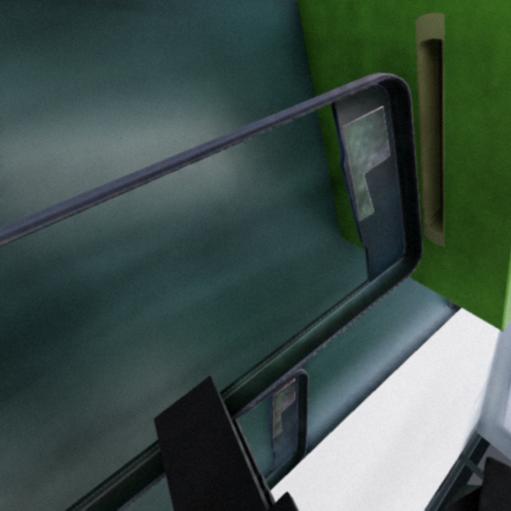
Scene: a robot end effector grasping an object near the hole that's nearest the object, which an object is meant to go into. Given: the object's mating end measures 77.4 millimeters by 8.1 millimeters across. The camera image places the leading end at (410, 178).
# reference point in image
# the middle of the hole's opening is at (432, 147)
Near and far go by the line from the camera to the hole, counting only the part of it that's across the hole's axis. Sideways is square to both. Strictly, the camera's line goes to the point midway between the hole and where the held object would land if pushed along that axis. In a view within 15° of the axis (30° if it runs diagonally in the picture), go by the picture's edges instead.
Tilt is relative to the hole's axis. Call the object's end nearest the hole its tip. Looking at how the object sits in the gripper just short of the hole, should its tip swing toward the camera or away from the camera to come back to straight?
Its tip should swing 9° away from the camera.
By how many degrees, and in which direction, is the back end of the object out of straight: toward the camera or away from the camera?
9°, away from the camera
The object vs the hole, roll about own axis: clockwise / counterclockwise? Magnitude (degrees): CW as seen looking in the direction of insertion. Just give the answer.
1 degree clockwise
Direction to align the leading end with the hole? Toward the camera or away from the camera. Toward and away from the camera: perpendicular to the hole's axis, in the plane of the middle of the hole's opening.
away
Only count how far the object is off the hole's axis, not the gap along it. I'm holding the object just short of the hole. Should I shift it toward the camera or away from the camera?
I should shift it away from the camera.
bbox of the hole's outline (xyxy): [418, 38, 443, 233]
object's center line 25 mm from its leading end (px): (351, 215)
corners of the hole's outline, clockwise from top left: (418, 38), (442, 38), (443, 233), (425, 225)
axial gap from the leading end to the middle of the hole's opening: 19.7 mm
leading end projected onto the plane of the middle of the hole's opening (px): (442, 154)
